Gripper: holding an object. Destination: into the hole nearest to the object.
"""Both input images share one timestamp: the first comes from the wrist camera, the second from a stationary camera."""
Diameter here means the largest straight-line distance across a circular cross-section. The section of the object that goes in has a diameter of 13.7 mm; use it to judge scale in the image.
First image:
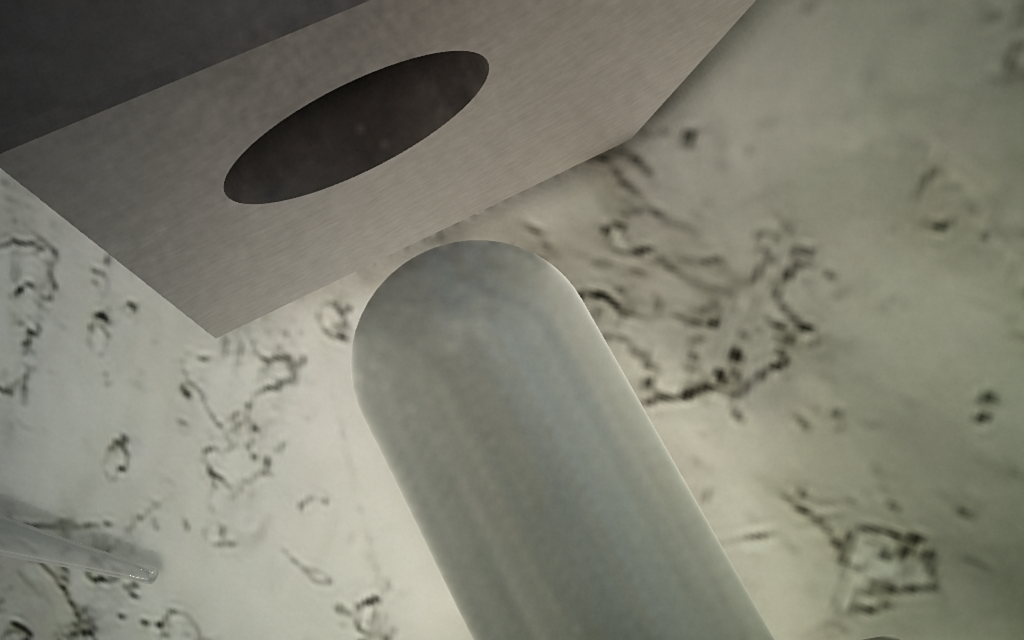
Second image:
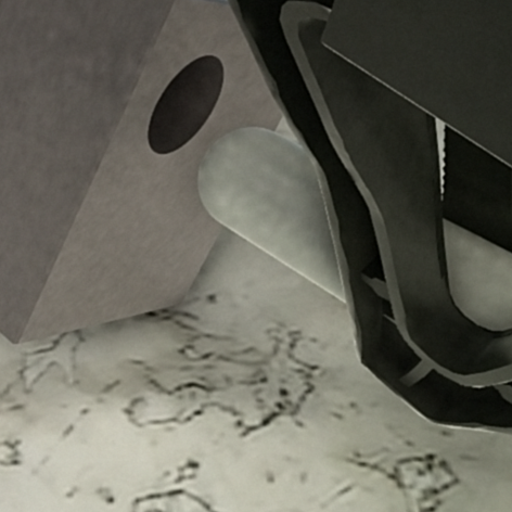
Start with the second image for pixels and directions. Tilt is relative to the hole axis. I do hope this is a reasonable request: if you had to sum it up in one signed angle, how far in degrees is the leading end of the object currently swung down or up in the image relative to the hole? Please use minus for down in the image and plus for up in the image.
-3.0°

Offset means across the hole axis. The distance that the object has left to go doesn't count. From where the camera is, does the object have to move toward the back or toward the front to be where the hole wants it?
front

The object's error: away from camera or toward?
Away from the camera.

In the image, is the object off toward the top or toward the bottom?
Bottom

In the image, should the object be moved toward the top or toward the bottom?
Top

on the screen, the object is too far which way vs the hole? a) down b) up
a
